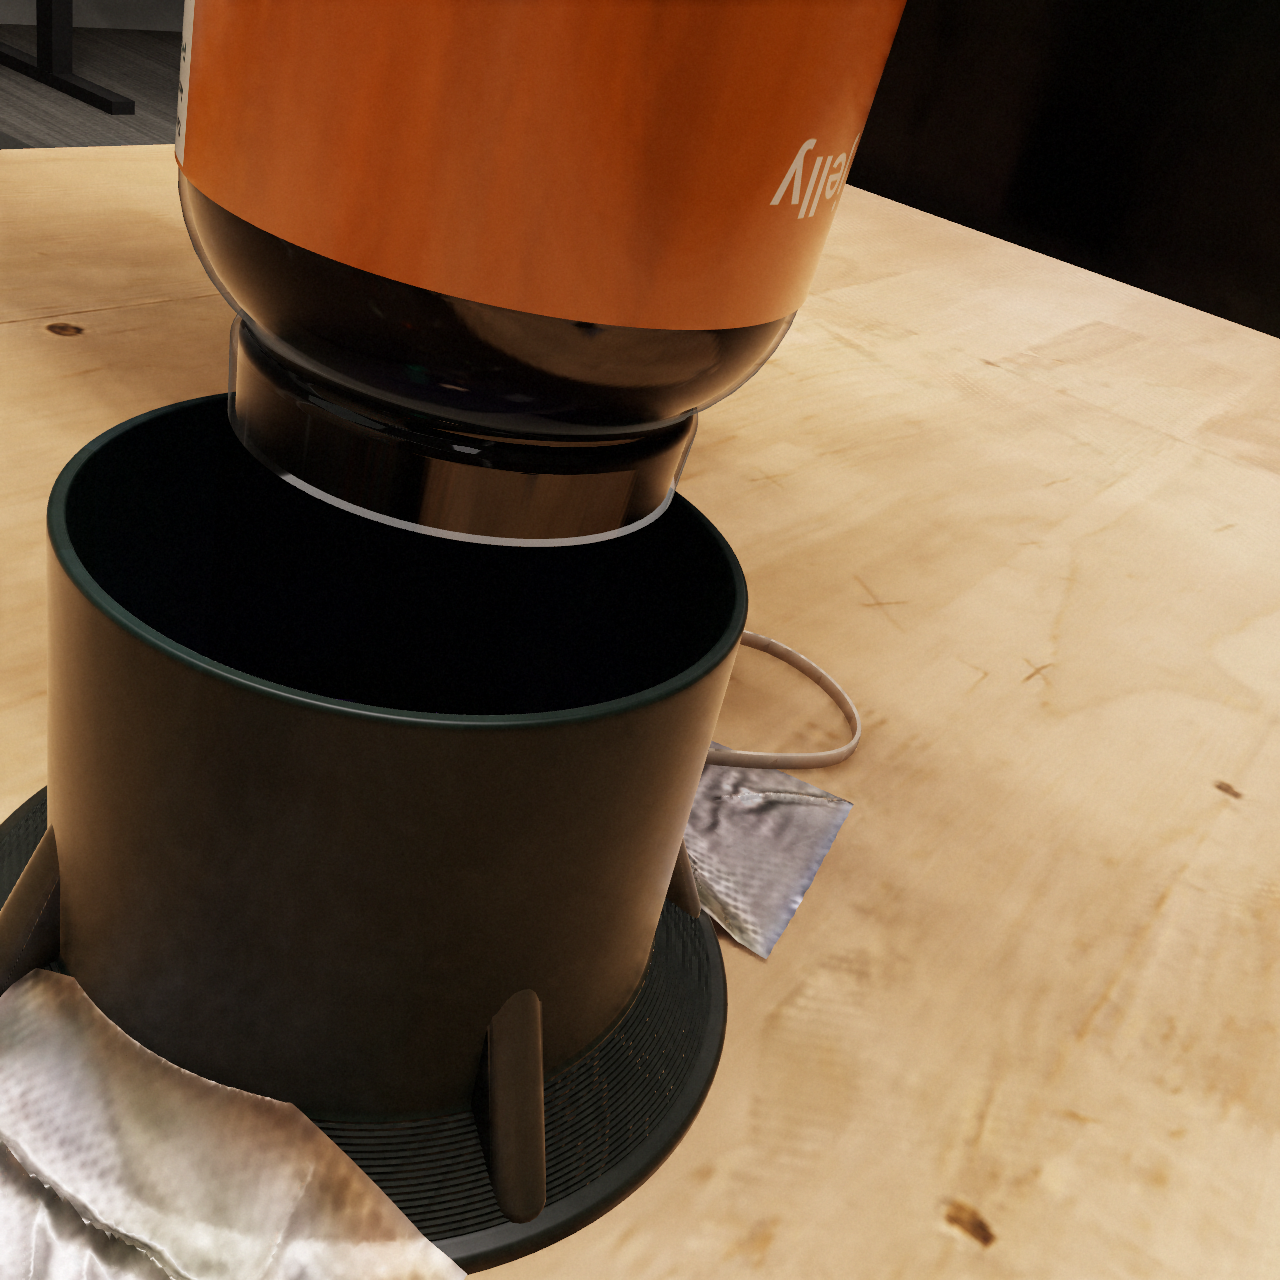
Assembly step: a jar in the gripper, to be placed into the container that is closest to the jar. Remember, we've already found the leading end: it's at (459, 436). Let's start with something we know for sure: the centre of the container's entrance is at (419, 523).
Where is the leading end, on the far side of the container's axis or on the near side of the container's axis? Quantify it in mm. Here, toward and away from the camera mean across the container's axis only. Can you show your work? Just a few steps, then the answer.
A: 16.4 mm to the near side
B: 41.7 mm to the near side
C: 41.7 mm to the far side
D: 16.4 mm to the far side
Leading end at (459, 436), container at (419, 523)
Gap along the axis ≈ 4.7 mm
Pushed straight in, it lands at (454, 469)
Its miss has a component of 58.4 px to the far side
Scale that way ≈ 3.56 px/mm
Offset = 58.4 / 3.56 = 16.4 mm
=> D

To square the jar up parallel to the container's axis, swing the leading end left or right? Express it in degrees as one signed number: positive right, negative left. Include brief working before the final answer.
Leading end at (459, 436)
30 mm back along its center line: (503, 198)
If it were straight, that would be at (497, 196)
The difference has a component of 5.6 px right
At about 8.83 px/mm, that's 5.6 / 8.83 = 0.6 mm
Its top leans asin(0.6 / 30) = 1° that way, so its leading end points left
=> +1

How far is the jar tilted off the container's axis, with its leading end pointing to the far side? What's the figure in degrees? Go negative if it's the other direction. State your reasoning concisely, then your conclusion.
If it were straight, the jar would be seen about 67° from end-on
It's seen about 67° from end-on
Its top leans 67 - 67 = 0°
=> 0

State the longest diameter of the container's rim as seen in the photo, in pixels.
673

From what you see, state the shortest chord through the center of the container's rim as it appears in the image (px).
307

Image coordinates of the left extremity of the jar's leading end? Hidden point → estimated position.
(231, 391)

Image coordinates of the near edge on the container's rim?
(387, 707)

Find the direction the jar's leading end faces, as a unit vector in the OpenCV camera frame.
[-0.23, 0.84, 0.50]

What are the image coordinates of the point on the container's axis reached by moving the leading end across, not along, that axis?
(424, 487)

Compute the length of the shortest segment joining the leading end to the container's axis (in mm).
16.7
